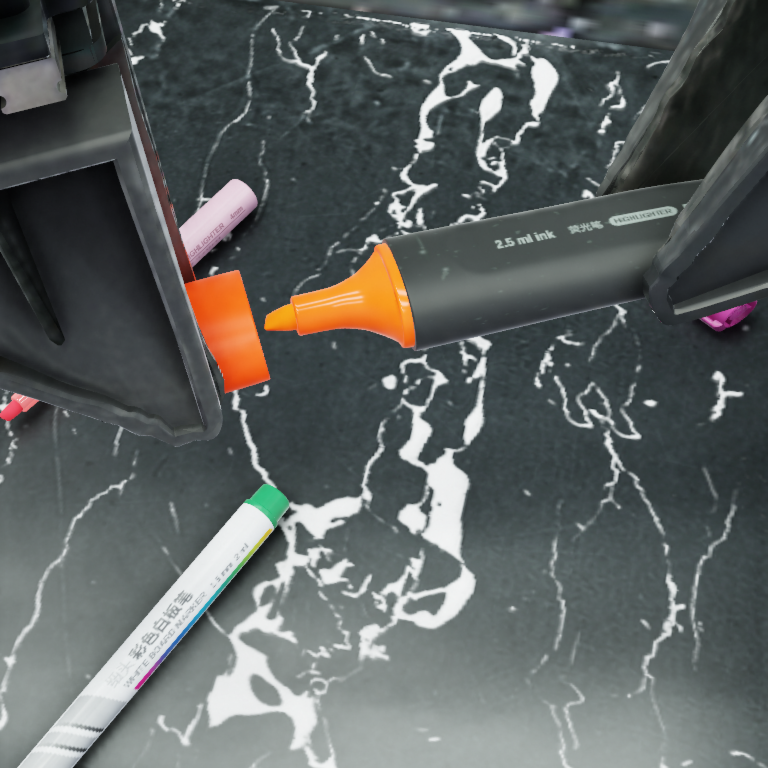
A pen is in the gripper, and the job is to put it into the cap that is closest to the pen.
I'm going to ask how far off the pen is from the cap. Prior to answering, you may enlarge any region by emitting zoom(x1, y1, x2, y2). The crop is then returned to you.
zoom(190, 190, 410, 410)
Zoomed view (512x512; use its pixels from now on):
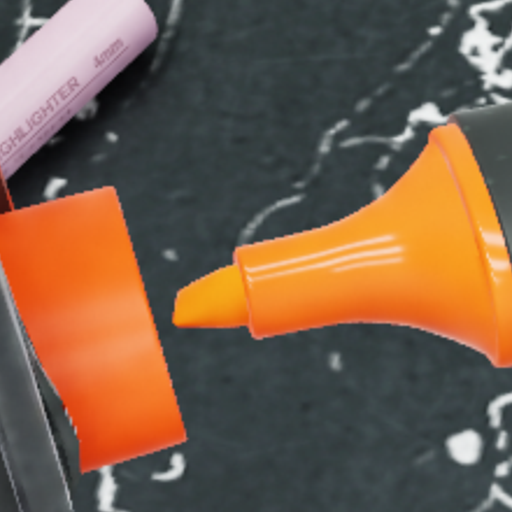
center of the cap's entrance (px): (149, 311)
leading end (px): (169, 310)
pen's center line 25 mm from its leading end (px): (460, 248)
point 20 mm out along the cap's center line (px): (379, 247)
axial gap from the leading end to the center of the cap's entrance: 1.6 mm
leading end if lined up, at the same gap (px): (168, 306)
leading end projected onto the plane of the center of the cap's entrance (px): (150, 315)

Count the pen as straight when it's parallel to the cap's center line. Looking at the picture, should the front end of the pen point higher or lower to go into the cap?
lower

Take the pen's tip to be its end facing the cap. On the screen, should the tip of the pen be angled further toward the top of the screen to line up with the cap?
No
